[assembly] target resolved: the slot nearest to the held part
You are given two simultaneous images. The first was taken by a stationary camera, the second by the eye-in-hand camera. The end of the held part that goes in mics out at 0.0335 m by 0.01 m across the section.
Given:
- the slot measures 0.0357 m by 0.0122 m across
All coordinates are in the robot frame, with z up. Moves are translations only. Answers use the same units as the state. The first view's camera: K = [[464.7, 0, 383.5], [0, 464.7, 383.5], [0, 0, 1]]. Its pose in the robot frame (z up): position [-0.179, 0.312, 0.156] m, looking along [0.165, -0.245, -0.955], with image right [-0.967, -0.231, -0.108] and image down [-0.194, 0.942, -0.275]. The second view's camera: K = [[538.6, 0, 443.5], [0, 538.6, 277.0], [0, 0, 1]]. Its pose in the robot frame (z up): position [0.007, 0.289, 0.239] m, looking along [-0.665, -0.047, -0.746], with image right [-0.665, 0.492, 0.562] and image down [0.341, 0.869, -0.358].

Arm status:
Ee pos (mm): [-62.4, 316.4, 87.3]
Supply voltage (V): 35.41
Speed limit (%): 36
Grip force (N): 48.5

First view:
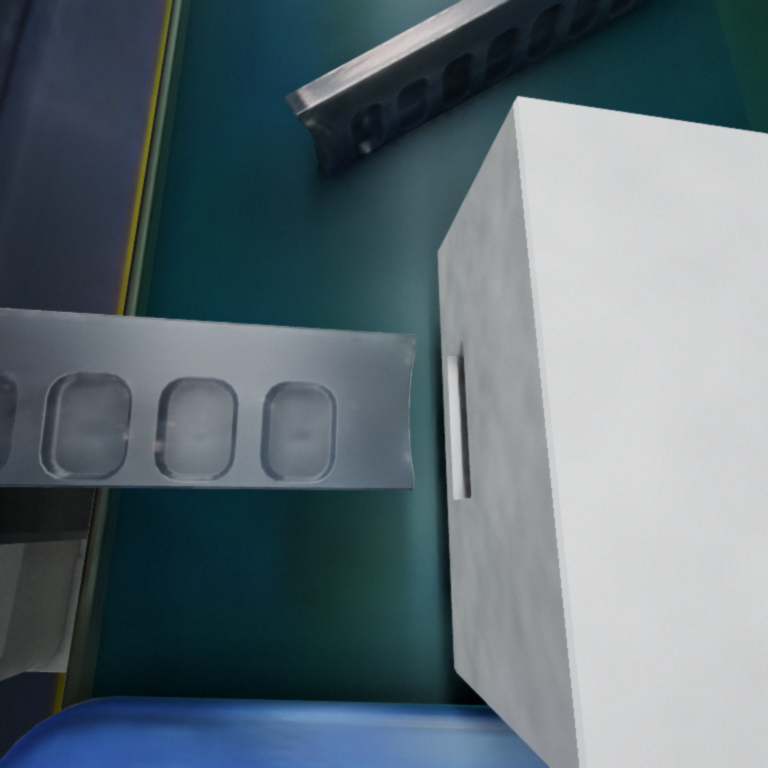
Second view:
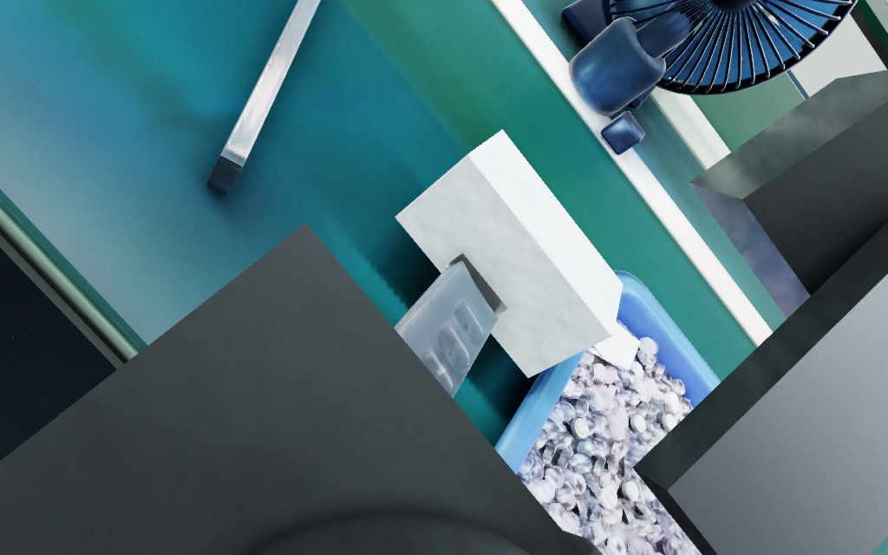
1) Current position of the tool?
[-62.4, 316.4, 87.3]
